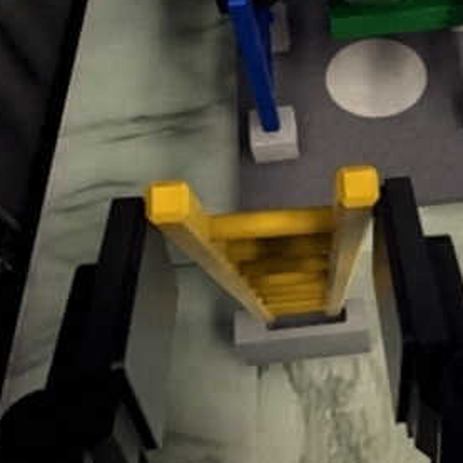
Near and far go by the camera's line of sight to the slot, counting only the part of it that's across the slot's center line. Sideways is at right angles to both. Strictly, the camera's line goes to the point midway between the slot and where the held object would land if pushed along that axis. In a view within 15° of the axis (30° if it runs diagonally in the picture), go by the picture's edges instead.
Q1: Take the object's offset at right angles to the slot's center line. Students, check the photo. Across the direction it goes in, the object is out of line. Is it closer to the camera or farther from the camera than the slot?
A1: Farther
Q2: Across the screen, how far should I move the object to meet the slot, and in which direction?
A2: 2 mm to the right
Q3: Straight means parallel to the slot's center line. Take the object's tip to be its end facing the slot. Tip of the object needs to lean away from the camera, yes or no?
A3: No
